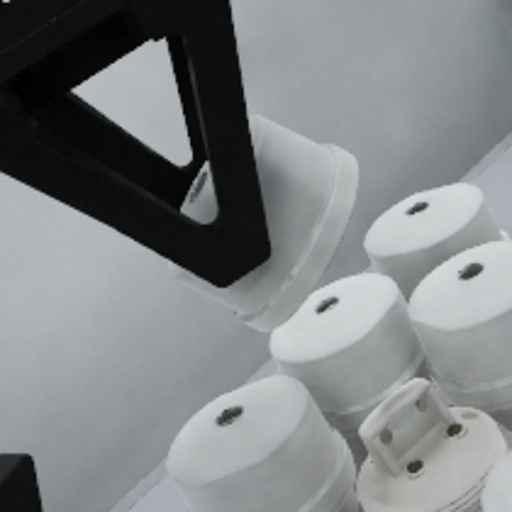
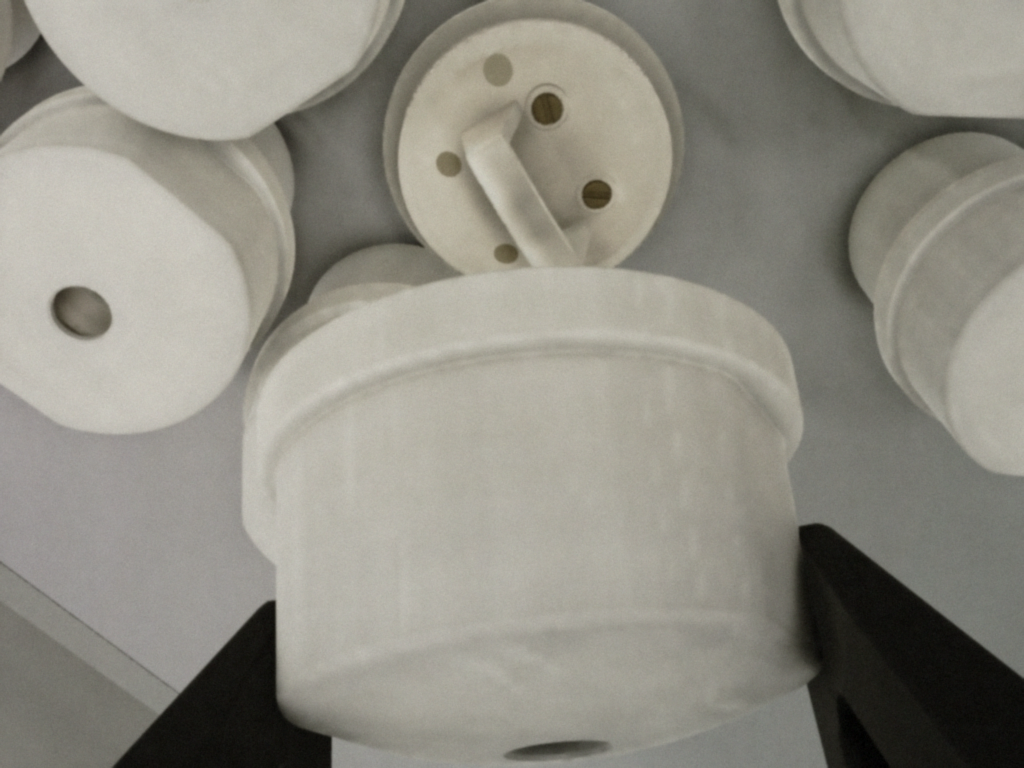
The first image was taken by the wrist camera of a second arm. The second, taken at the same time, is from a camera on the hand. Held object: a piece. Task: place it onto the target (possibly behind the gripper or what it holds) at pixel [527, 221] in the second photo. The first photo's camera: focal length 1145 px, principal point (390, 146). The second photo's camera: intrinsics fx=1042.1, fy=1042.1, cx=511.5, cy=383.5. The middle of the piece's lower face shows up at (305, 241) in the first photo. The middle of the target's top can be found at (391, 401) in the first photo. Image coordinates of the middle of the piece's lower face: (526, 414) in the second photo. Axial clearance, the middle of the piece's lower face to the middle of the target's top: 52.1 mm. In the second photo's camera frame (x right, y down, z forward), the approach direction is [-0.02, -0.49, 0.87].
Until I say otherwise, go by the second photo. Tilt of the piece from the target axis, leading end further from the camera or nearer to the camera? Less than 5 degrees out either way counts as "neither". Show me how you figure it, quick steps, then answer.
If it were straight, the piece would be seen about 31° from end-on
It's seen about 64° from end-on
Its rear end leans 64 - 31 = 33° further from the camera, so its leading end points nearer to the camera
Final answer: Nearer

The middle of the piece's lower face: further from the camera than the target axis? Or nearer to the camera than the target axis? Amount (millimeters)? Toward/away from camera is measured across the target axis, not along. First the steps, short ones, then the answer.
The second photo: leading end at (526, 414), target at (527, 221)
The first photo: leading end at (305, 241), target at (391, 401)
Let g be the gap along the axis, d the offset away from the second photo's camera, and s the offset to the right in the second photo
s ≈ -2.1 mm
In the second photo it looks 18.3 mm out along the axis: 0.35 g + 0.94 d + 0.02 s = 18.3
In the first photo it looks 45.7 mm out along the axis: 0.86 g + 0.02 d - 0.52 s = 45.7
Solving: g = 51.9 mm, d = 0.2 mm
Final answer: Further, 0.2 mm

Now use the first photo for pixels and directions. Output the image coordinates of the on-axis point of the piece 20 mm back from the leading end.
(237, 206)

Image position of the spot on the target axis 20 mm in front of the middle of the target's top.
(360, 342)

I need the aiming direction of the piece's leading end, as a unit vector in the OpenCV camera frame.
[0.82, 0.46, 0.33]

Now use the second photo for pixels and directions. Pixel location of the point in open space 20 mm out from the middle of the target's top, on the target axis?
(533, 277)

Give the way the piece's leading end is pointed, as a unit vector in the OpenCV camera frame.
[-0.08, -0.88, 0.47]

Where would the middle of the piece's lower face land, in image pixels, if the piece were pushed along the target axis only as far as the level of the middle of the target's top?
(513, 223)

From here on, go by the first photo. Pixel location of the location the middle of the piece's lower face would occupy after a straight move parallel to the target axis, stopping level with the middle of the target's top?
(389, 397)

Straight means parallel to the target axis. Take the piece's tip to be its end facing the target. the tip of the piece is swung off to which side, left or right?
right

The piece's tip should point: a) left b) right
a
